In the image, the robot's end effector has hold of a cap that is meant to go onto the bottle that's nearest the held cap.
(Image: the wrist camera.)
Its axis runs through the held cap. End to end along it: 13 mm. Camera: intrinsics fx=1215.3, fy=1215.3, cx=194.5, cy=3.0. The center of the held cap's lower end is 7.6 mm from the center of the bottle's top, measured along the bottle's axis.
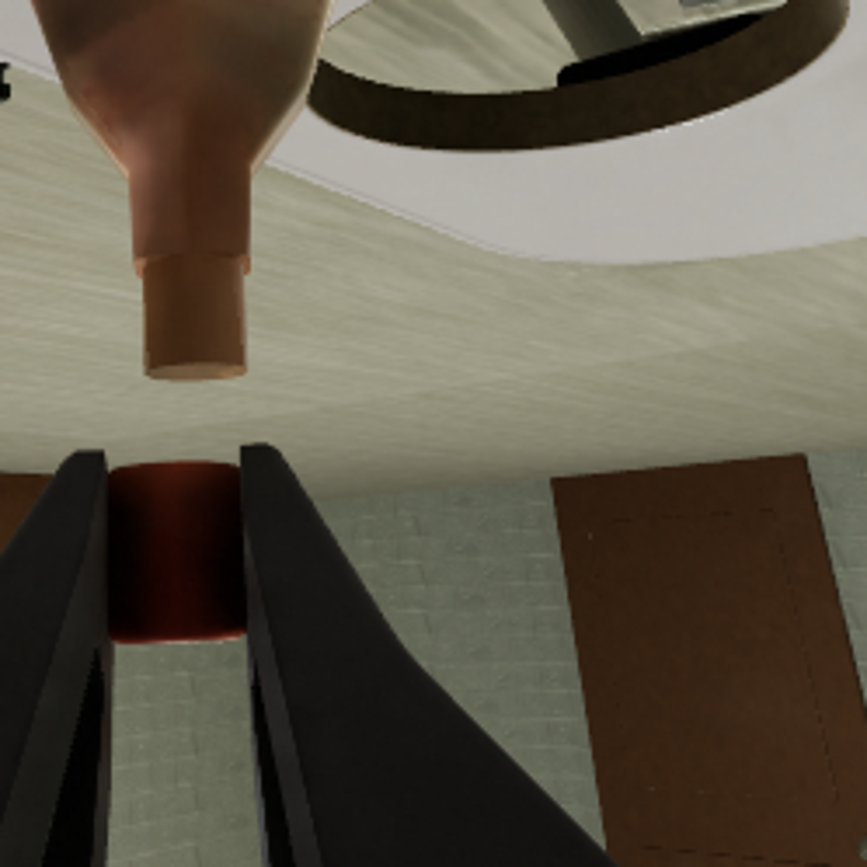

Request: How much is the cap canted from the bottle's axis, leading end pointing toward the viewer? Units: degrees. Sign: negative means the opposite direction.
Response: 0

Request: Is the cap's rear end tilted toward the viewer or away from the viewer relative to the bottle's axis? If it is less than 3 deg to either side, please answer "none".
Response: none
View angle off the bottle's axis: 81 deg
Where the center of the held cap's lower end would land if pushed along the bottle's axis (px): (171, 376)
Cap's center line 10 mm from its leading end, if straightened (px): (176, 595)
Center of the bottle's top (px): (196, 372)
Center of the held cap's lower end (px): (173, 467)

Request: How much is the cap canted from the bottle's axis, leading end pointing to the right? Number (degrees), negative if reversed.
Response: 0

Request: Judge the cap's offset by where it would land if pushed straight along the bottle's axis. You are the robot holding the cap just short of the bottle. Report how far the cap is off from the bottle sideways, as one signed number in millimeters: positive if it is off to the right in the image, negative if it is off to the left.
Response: -2.2 mm

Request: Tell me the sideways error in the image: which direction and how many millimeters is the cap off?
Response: Left, 2.2 mm
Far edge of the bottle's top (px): (196, 381)
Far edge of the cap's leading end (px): (174, 474)
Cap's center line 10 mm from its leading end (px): (177, 595)
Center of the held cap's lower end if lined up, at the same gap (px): (199, 464)
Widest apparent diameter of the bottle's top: 105 px
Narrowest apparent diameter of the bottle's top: 18 px
